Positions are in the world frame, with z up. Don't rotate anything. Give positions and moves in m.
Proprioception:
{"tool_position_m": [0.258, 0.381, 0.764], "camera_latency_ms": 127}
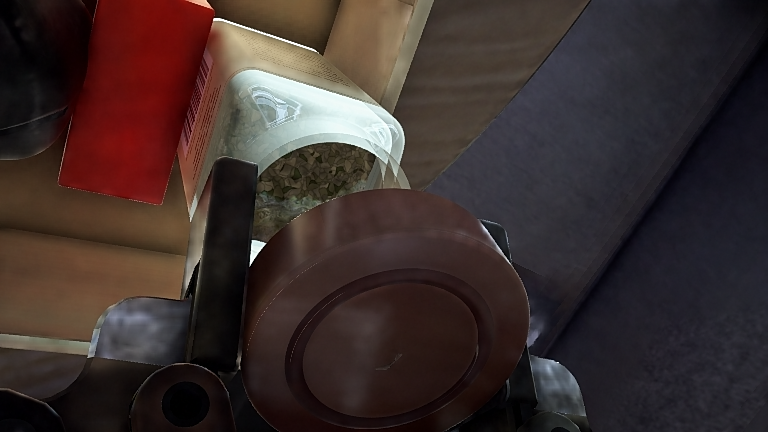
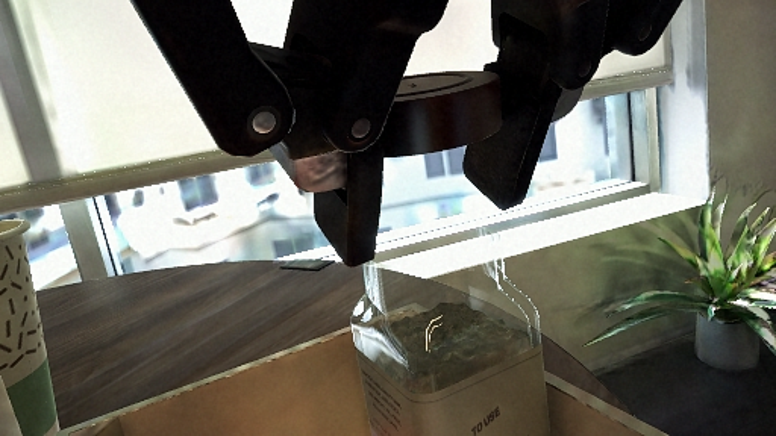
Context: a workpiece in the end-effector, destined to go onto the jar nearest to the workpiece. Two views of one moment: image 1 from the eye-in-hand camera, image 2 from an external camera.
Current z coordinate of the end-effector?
0.764
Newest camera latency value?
127 ms
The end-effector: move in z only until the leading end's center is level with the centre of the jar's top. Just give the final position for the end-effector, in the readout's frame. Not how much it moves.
[0.258, 0.381, 0.734]
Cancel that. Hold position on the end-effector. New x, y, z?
[0.258, 0.381, 0.764]
